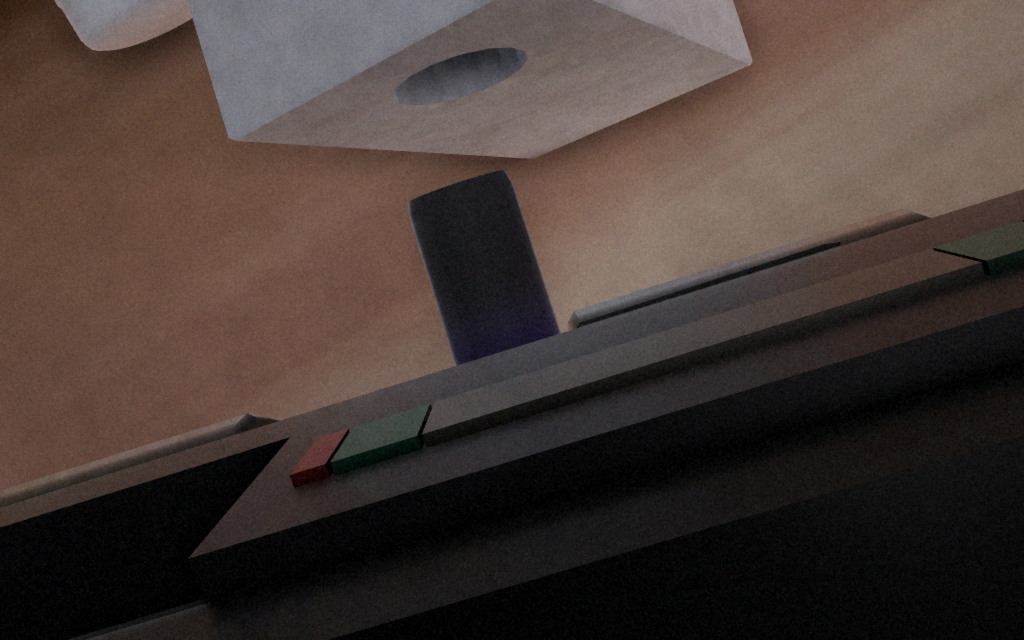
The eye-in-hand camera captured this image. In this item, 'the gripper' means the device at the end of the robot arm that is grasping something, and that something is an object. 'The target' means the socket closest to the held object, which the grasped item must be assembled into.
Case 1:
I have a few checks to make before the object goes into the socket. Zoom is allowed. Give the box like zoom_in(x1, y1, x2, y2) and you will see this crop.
zoom_in(290, 0, 760, 470)
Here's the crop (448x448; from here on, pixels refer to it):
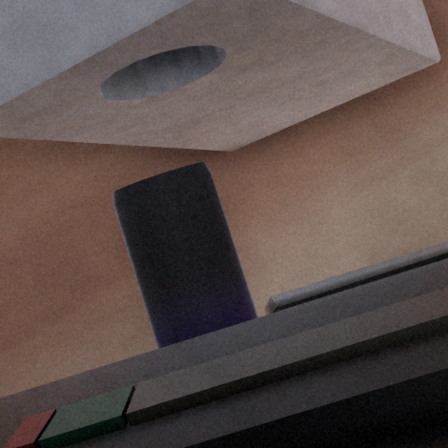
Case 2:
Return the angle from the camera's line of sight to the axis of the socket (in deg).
73 degrees
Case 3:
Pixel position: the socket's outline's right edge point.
(227, 54)
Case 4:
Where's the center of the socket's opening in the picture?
(162, 74)
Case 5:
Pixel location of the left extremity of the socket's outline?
(98, 94)
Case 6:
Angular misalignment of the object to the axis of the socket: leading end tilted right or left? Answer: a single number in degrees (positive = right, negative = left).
-1
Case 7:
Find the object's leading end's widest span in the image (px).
103 px
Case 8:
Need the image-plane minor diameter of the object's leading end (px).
7 px
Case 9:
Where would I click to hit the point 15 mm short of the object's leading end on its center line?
(194, 283)
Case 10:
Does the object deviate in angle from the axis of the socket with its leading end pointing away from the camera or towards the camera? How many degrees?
towards, 7 degrees
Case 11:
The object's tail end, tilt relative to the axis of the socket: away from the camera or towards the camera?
away
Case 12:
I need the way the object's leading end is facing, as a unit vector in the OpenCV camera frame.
[-0.32, -0.95, -0.08]
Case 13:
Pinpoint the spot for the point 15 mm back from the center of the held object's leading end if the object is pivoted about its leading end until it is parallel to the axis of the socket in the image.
(191, 284)
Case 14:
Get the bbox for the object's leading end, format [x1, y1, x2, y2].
[109, 161, 207, 194]
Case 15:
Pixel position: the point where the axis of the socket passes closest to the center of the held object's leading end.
(191, 167)
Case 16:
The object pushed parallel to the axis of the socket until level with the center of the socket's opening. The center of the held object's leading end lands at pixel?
(129, 84)
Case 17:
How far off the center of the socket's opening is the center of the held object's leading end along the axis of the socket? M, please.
0.0133 m
